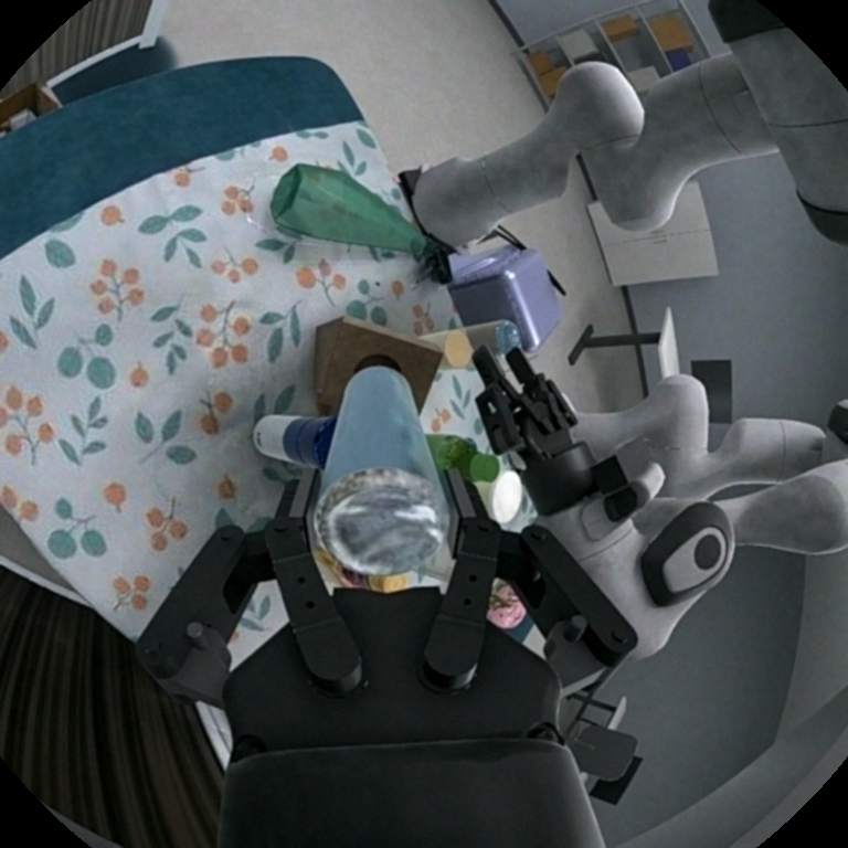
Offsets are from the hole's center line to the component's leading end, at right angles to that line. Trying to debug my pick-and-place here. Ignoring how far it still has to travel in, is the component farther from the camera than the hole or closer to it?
Closer

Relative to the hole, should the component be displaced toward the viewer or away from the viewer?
Away from the viewer
